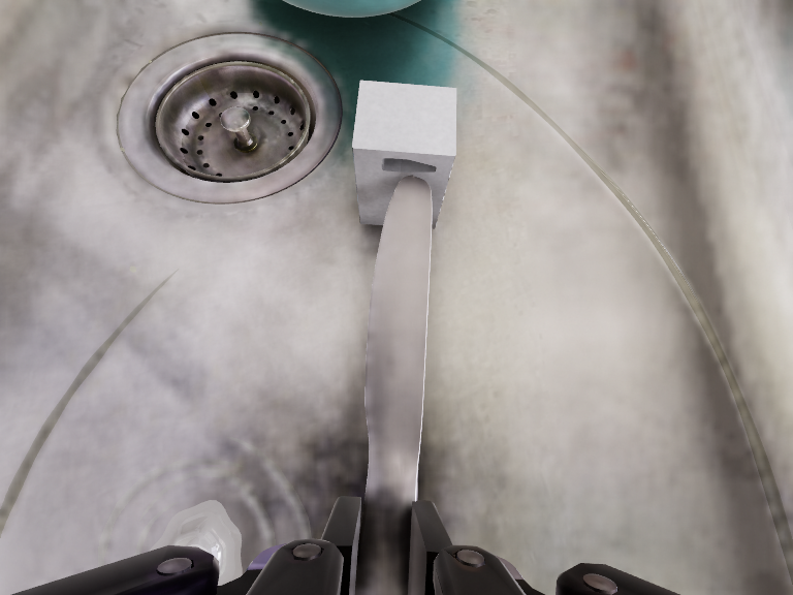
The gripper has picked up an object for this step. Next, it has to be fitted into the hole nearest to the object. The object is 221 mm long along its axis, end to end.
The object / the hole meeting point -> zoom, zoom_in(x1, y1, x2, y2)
zoom_in(330, 120, 500, 290)
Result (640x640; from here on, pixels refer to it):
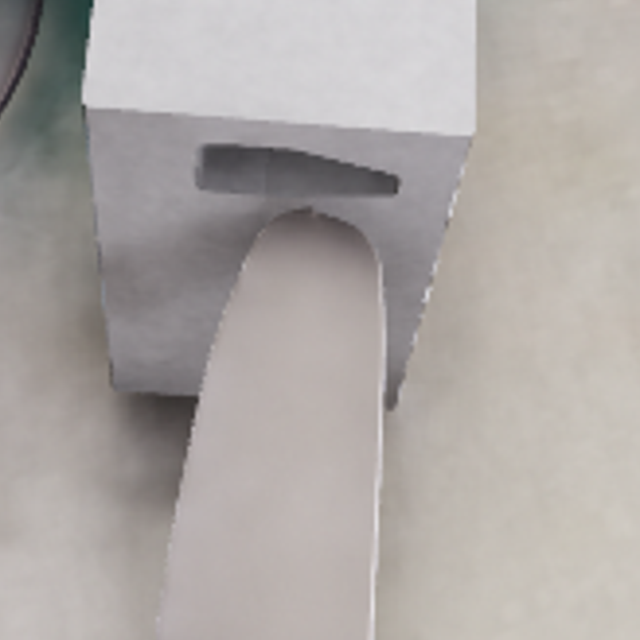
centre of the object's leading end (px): (314, 209)
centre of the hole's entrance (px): (296, 174)
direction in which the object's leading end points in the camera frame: [0.07, -0.94, 0.32]
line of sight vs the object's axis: 53°

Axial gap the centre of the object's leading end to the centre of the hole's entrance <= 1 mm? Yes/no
yes
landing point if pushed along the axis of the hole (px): (314, 205)
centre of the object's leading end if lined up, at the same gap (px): (296, 178)
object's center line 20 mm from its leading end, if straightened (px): (304, 388)

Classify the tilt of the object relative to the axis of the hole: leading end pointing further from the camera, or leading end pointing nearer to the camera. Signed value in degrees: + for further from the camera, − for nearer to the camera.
0

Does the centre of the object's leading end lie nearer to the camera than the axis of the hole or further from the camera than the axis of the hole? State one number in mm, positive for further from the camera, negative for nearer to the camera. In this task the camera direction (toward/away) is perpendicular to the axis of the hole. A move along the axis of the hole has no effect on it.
4.4
